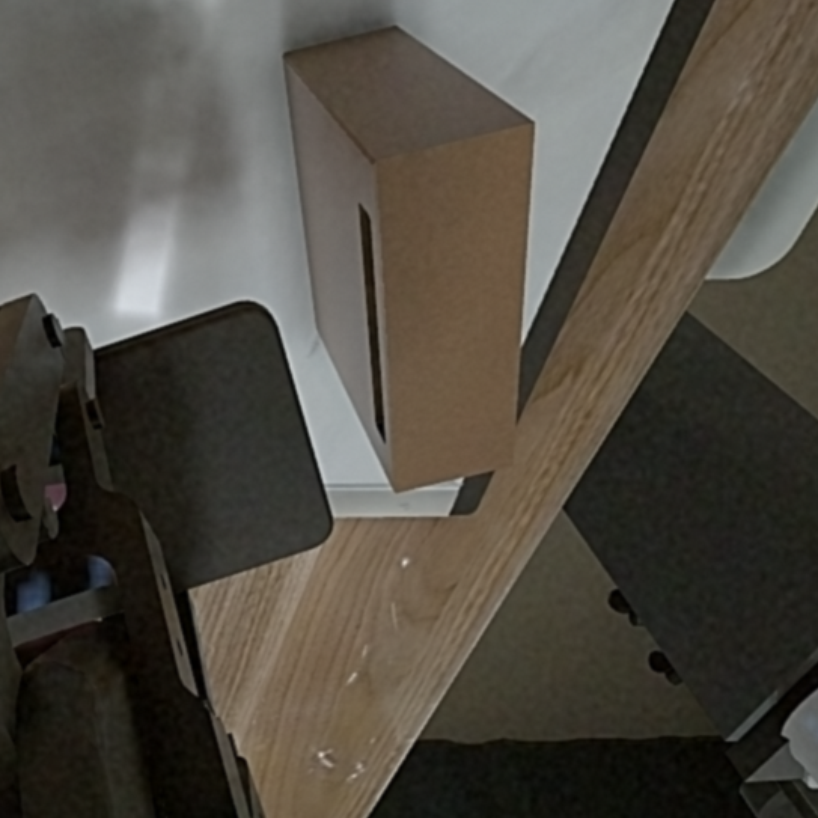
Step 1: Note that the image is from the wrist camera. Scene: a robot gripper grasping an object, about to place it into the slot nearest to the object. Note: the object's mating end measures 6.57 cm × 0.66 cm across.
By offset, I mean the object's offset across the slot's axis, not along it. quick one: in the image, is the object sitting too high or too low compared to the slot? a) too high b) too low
b

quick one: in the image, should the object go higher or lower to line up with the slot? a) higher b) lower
a

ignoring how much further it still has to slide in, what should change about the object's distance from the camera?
make it farther

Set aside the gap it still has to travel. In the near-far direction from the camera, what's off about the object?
It's too near the camera.

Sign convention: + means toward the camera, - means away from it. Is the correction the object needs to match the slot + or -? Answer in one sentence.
The correction is -.

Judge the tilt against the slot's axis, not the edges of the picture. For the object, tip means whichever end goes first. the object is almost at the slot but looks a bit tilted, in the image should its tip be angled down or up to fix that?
its tip should be angled down.

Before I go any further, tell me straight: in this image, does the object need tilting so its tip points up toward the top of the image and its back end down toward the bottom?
No
